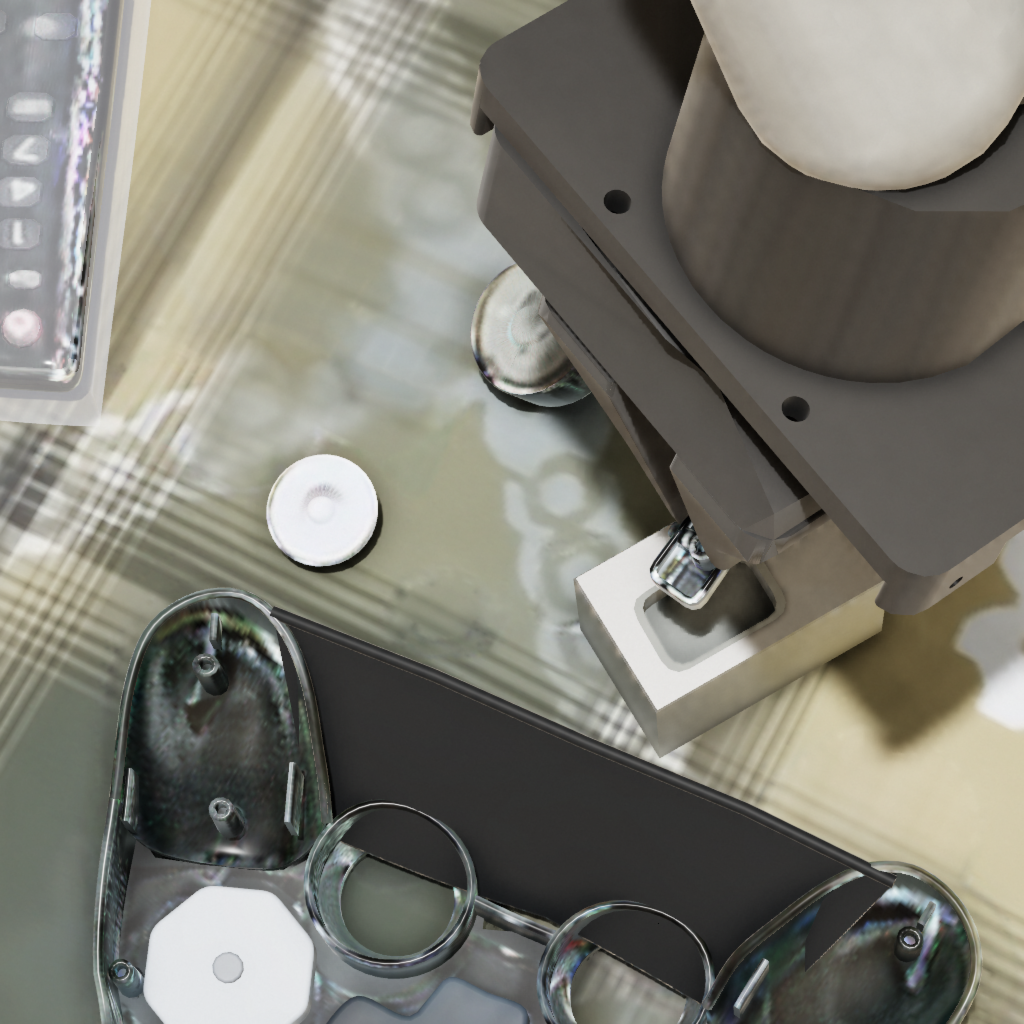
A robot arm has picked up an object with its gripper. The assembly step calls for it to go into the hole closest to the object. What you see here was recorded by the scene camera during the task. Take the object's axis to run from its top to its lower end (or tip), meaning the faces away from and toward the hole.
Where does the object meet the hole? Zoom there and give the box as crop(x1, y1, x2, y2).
crop(600, 470, 840, 710)
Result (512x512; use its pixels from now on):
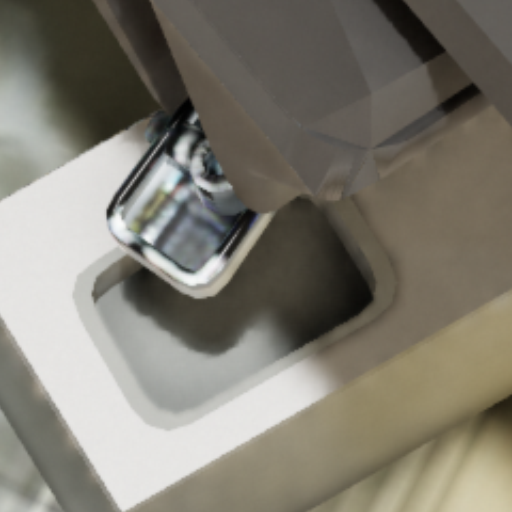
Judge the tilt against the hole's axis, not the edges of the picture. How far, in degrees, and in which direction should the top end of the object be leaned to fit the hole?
8° to the right
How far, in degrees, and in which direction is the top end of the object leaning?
8° to the left
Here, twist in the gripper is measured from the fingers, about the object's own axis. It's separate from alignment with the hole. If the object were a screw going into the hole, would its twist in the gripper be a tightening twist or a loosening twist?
It would be a loosening twist of 16 degrees.
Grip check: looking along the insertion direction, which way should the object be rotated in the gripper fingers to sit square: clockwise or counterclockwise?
Clockwise
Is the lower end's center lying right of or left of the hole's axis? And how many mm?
left, 1 mm
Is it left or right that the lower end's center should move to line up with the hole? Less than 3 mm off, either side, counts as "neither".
neither
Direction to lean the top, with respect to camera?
Away from the camera.
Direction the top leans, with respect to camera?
Toward the camera.
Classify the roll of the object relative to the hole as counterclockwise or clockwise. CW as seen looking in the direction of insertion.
counterclockwise
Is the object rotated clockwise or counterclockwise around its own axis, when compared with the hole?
counterclockwise
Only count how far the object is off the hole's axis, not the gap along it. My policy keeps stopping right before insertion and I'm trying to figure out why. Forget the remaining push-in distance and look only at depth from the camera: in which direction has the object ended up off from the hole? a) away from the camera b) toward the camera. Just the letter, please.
a
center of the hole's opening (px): (232, 287)
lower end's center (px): (223, 179)
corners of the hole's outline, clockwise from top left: (73, 280), (299, 151), (391, 295), (163, 425)
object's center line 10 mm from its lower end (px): (204, 147)
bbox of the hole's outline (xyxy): [73, 151, 391, 425]
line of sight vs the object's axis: 17 deg
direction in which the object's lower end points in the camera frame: [0.20, 0.26, 0.94]
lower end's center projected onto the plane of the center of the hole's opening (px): (225, 267)
